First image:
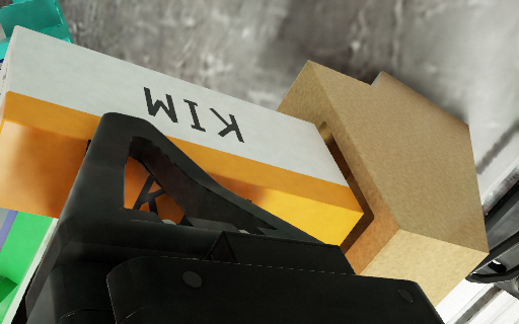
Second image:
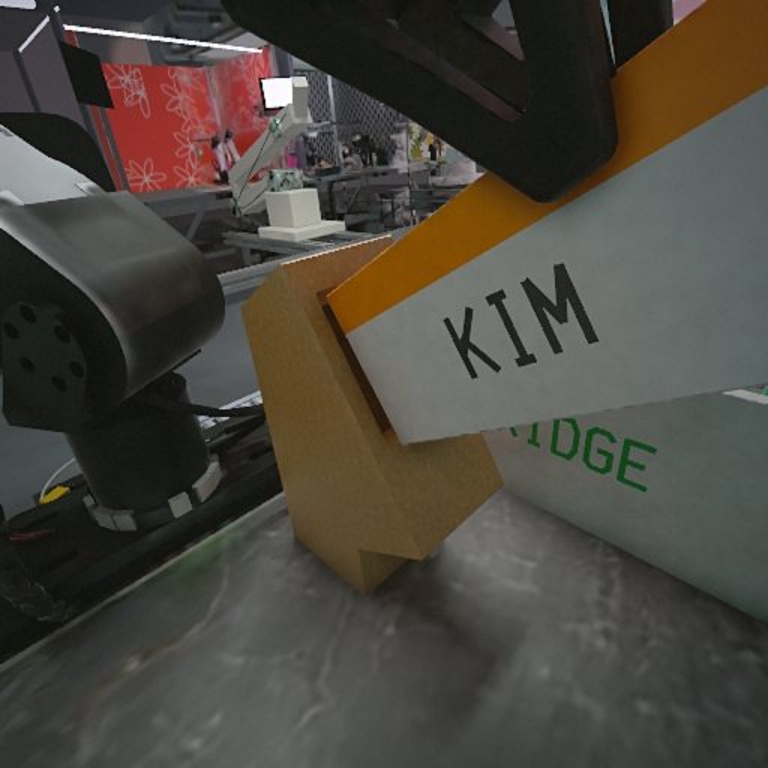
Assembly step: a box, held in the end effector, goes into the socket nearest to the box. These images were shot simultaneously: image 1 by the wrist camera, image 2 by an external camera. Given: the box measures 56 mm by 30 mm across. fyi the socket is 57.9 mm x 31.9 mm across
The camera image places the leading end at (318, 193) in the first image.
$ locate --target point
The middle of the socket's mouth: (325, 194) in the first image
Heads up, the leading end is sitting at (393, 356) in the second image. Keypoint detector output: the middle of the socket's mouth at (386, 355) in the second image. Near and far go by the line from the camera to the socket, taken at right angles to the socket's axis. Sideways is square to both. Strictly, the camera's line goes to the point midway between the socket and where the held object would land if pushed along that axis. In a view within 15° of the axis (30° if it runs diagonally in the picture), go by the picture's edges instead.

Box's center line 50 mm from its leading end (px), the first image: (204, 162)
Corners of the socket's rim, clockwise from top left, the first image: (324, 119), (375, 217), (325, 277), (285, 175)
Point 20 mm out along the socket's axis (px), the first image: (282, 181)
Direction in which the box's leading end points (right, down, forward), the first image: [0.85, 0.24, 0.46]
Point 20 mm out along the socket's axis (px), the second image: (421, 339)
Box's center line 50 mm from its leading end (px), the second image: (503, 307)
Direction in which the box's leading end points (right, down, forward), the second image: [-0.57, 0.21, 0.80]
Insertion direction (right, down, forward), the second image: [-0.56, 0.20, 0.81]
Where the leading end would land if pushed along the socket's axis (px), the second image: (390, 357)
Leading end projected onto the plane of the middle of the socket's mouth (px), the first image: (322, 194)
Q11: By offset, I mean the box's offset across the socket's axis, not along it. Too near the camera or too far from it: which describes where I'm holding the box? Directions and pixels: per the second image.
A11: Too far from it.
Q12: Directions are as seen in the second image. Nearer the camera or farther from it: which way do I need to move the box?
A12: Nearer the camera.
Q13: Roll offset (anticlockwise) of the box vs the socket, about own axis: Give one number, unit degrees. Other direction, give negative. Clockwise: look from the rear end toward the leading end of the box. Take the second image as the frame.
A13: 2
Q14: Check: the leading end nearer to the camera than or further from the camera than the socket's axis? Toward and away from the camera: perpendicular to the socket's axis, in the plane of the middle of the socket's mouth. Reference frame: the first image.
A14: Further
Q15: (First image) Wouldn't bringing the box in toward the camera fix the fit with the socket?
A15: Yes
